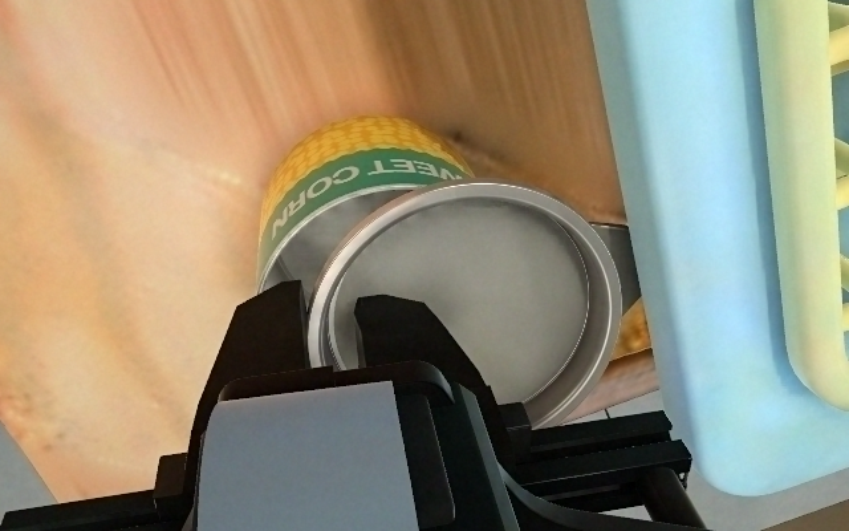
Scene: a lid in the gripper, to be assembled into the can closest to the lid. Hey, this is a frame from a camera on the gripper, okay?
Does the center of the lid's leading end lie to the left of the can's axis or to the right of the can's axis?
Right
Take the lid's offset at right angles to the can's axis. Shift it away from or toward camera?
Away
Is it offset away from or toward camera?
Toward
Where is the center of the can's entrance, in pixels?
(398,318)
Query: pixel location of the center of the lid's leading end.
(459,312)
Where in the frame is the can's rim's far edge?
(434,420)
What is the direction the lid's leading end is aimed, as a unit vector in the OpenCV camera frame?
[-0.16, -0.43, 0.89]
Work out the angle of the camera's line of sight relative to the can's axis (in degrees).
31 deg
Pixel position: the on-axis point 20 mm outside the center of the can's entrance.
(411,370)
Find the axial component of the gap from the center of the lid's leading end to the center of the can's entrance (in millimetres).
8 mm
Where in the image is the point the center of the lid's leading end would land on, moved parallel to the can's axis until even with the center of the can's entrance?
(452,294)
